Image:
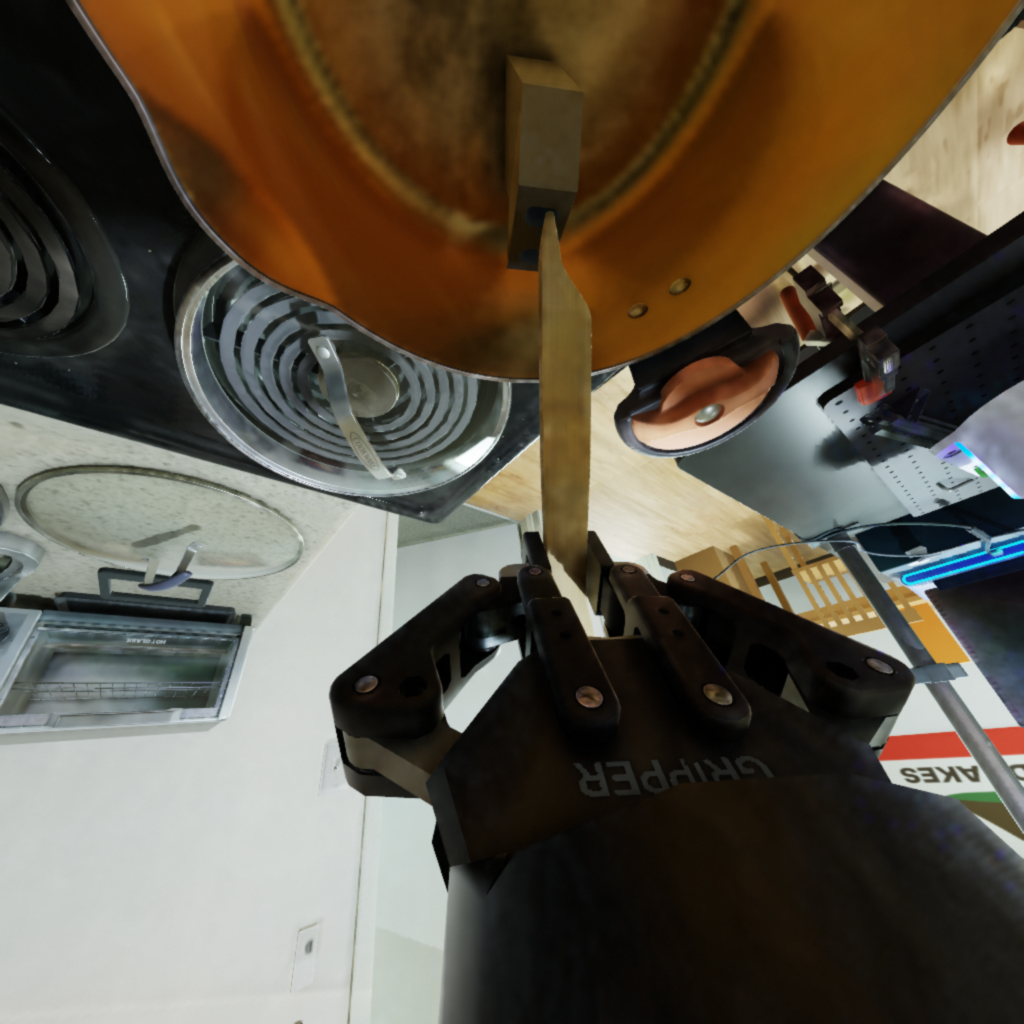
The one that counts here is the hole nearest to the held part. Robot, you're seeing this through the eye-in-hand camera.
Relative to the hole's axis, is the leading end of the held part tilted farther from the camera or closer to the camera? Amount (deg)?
farther, 5 degrees

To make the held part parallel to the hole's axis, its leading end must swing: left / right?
right

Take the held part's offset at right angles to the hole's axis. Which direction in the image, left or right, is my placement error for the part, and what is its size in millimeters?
Right, 3.3 mm

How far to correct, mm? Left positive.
3.3 mm

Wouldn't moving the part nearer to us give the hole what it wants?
No

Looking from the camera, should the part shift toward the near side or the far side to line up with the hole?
Far side

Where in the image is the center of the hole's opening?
(541, 217)

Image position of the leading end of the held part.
(549, 214)

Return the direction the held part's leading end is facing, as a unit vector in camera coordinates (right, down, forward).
[-0.01, -1.00, -0.01]

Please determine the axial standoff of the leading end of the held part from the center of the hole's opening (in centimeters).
0.14 cm

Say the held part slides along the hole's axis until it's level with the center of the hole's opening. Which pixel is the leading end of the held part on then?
(549, 211)

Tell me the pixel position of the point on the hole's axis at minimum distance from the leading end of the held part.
(541, 220)
